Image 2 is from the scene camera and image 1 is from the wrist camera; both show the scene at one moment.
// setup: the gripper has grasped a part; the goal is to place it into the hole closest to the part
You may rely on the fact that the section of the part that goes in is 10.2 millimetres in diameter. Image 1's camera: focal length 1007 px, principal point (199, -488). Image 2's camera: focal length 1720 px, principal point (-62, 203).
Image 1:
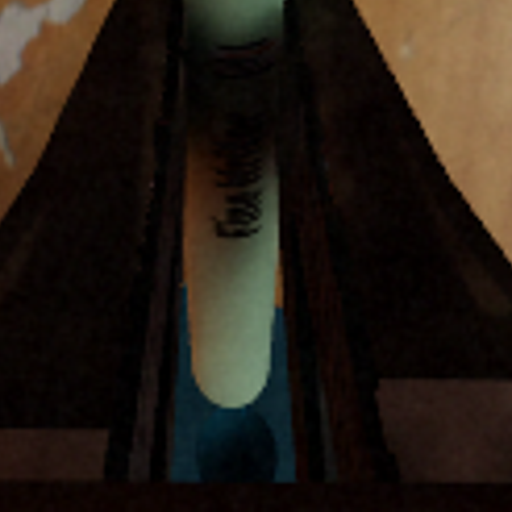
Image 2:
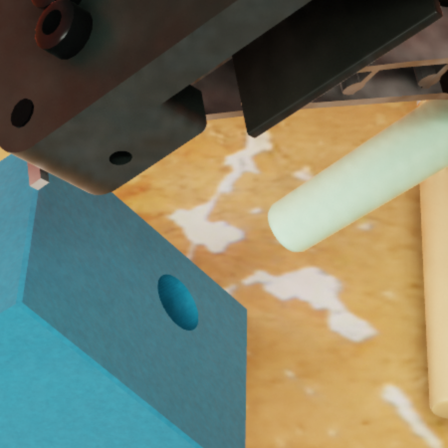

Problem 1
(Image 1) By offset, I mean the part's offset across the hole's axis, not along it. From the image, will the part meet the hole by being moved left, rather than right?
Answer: No
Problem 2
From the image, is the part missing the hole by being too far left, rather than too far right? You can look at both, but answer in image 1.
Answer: Yes
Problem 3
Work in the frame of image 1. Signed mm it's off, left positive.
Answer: 1 mm
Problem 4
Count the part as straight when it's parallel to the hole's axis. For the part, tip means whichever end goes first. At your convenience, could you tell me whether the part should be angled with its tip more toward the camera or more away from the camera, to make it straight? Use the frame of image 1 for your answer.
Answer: Toward
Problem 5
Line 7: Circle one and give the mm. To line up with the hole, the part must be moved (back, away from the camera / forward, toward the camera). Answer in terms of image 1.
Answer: Back, away from the camera, 2 mm
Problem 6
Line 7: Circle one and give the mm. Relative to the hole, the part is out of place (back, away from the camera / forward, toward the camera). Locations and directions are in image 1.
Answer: Forward, toward the camera, 2 mm
